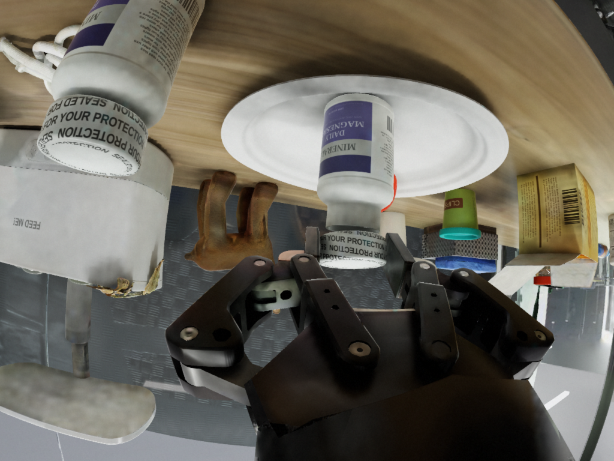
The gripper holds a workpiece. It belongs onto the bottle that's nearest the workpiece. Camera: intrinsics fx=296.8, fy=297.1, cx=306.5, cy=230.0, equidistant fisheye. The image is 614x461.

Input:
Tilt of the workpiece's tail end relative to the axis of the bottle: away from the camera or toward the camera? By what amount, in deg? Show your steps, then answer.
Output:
If it were straight, the workpiece would be seen about 83° from end-on
It's seen about 77° from end-on
Its tail end leans 83 - 77 = 6° toward the camera, so its leading end points away from the camera
Answer: 6 deg toward
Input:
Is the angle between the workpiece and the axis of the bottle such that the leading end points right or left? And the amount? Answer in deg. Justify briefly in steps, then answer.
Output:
Leading end at [352, 238]
10 mm back along its center line: [351, 255]
If it were straight, that would be at [350, 255]
The difference has a component of 1.3 px right
At about 1.74 px/mm, that's 1.3 / 1.74 = 0.7 mm
Its tail end leans asin(0.7 / 10) = 4° that way, so its leading end points left
Answer: 4 deg left
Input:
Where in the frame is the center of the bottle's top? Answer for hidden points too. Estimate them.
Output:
[352, 230]
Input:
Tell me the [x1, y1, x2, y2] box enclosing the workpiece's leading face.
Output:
[318, 229, 385, 245]
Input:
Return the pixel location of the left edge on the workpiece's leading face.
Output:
[318, 238]
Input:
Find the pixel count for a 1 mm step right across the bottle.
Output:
1.7
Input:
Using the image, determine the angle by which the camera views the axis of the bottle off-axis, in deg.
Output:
81
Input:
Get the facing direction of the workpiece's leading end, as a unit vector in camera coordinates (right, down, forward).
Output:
[0.04, -0.97, 0.25]
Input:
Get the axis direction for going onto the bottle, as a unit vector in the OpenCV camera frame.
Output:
[0.10, -0.99, 0.14]
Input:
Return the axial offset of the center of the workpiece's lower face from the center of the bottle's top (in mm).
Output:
5.2
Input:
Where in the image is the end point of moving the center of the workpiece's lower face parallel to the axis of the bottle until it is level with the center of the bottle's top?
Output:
[352, 229]
